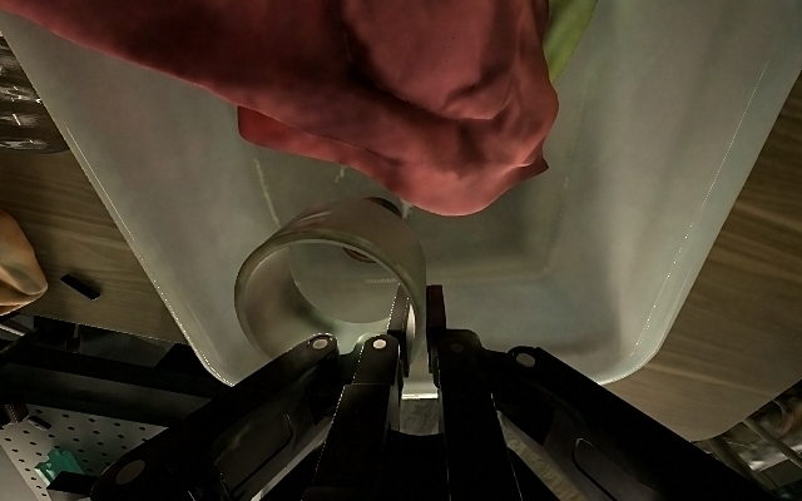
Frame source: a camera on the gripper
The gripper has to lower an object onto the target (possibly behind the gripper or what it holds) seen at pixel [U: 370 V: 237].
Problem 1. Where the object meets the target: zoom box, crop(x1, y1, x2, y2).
crop(220, 170, 440, 390)
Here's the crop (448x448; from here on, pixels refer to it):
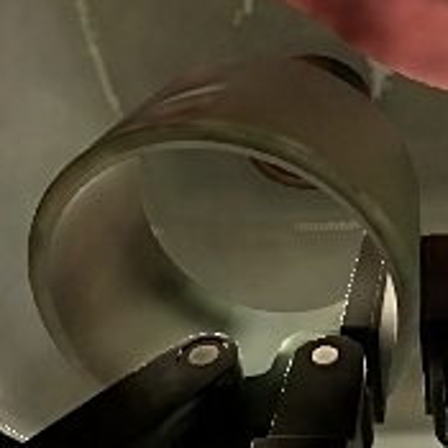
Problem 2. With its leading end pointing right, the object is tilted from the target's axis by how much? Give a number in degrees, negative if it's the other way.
4.1
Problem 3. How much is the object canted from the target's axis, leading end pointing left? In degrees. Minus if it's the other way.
-4.1
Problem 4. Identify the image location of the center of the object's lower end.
(270, 205)
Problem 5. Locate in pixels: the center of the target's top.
(306, 136)
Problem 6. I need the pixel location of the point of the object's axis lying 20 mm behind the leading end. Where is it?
(252, 245)
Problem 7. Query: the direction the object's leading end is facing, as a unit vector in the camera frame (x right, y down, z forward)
[0.08, -0.44, 0.90]
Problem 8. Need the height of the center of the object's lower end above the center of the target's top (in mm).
46.6
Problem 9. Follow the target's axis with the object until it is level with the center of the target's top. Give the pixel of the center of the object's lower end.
(291, 132)
